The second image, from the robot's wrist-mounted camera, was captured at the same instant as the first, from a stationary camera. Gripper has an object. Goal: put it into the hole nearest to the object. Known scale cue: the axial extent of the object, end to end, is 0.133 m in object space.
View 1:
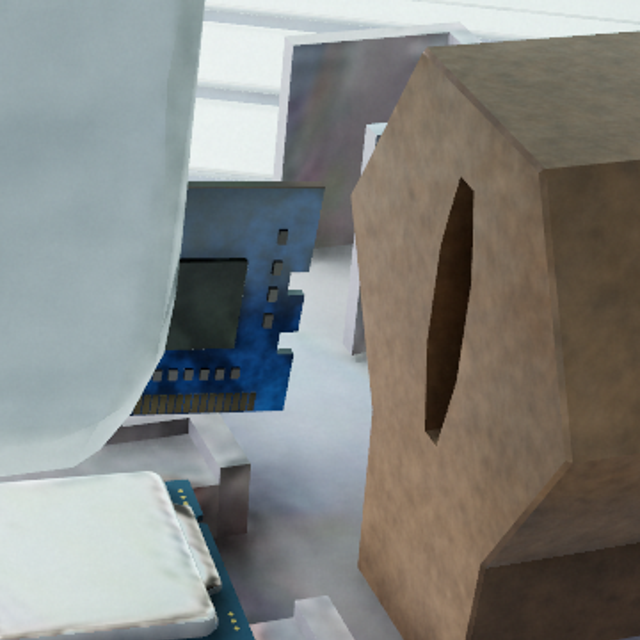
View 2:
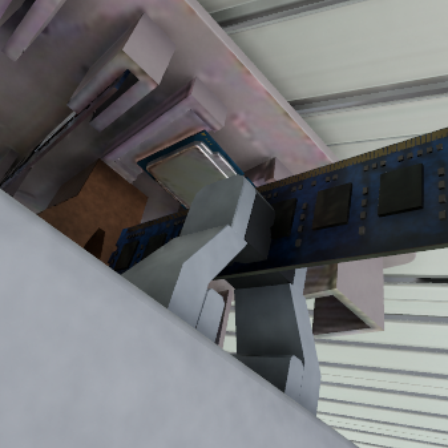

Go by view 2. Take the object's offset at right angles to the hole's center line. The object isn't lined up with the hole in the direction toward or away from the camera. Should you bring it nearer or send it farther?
Farther

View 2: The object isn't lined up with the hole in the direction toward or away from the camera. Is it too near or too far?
Too near

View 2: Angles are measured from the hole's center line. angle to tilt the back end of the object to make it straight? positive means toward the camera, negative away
-2°

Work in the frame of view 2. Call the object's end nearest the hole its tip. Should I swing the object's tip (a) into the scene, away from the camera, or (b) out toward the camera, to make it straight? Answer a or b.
b

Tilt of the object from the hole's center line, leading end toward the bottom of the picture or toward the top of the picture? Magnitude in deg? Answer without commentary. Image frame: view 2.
up, 5°

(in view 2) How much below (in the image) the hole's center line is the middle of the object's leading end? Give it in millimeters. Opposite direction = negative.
3
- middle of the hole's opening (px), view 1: x=448, y=315
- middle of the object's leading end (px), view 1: x=302, y=299
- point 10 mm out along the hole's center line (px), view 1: x=372, y=325
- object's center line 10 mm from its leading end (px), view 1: x=220, y=300
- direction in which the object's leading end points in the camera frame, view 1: [0.94, -0.03, 0.34]
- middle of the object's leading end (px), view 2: x=109, y=261
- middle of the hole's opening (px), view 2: x=87, y=262
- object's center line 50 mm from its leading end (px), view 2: x=205, y=239
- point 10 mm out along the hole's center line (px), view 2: x=100, y=257
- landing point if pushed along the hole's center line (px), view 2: x=83, y=272
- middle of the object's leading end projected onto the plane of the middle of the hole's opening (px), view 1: x=453, y=281
